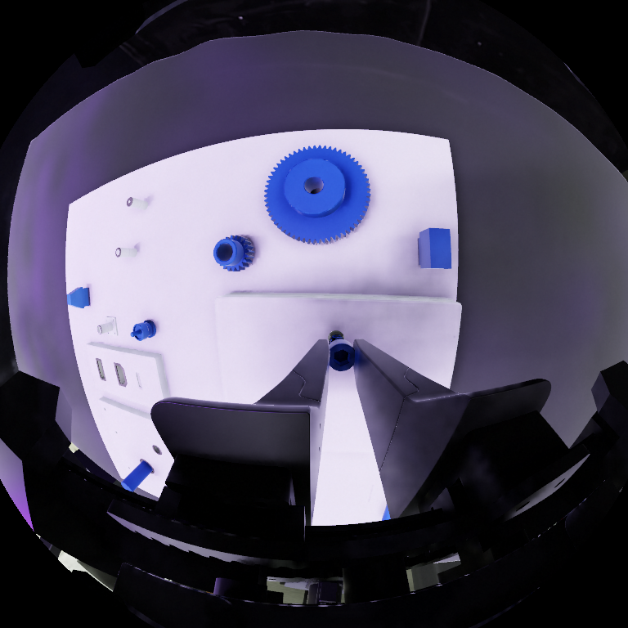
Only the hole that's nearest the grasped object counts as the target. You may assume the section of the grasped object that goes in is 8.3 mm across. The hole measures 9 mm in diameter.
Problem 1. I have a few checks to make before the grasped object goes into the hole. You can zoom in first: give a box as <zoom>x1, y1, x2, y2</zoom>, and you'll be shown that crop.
<zoom>280, 290, 380, 390</zoom>
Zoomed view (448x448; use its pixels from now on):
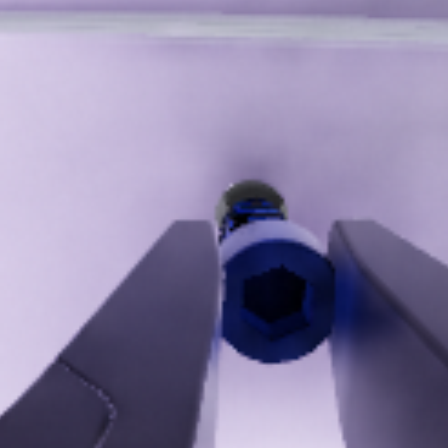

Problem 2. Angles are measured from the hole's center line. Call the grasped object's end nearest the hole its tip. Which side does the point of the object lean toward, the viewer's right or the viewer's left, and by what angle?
The viewer's left, 5.3°

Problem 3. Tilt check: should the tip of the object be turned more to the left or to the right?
right

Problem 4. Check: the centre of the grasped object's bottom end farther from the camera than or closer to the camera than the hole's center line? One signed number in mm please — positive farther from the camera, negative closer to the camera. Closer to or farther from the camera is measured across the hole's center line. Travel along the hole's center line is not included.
0

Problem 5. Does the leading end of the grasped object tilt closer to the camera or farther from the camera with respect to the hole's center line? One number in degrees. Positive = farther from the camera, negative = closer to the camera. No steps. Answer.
2.0

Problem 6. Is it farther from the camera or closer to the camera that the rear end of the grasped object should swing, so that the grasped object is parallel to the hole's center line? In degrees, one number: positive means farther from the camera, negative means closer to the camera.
2.0
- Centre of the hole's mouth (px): (251, 215)
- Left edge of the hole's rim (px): (216, 212)
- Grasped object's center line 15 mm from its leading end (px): (262, 265)
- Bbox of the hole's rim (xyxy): [216, 181, 287, 250]
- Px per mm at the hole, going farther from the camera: 7.7
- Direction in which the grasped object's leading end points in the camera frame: [0.02, -0.14, 0.99]
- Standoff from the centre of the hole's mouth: 6 mm
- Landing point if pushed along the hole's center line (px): (254, 217)
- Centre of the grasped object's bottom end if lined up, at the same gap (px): (250, 228)
